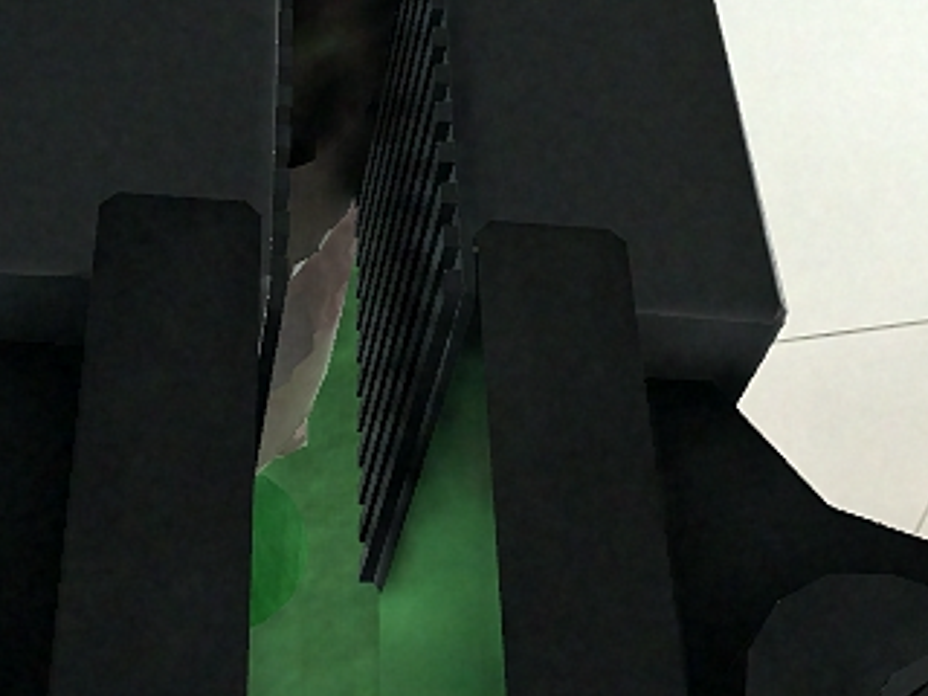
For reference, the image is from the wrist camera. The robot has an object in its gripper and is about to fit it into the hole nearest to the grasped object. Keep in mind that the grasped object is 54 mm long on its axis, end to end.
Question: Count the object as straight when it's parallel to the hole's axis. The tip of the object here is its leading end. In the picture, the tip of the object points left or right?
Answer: left

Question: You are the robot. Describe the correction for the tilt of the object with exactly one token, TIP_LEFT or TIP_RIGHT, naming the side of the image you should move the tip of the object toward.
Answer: TIP_RIGHT

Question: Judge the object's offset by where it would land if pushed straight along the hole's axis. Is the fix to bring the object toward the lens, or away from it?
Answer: Toward the lens, 2 mm.

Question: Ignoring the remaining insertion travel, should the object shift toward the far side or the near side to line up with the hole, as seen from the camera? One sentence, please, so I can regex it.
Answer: It should shift toward the near side.

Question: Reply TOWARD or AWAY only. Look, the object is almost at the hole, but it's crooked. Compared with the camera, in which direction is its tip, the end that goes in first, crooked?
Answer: AWAY
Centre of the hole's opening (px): (201, 546)
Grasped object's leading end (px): (246, 456)
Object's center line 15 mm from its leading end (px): (281, 272)
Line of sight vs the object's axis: 31 degrees
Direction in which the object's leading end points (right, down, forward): [-0.17, 0.63, 0.76]
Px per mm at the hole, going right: 20.2
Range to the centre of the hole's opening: 8.7 cm
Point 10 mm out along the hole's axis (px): (204, 425)
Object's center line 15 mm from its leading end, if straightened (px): (259, 246)
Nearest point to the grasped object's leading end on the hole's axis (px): (203, 484)
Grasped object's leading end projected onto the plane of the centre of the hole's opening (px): (243, 518)
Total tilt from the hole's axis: 6 degrees
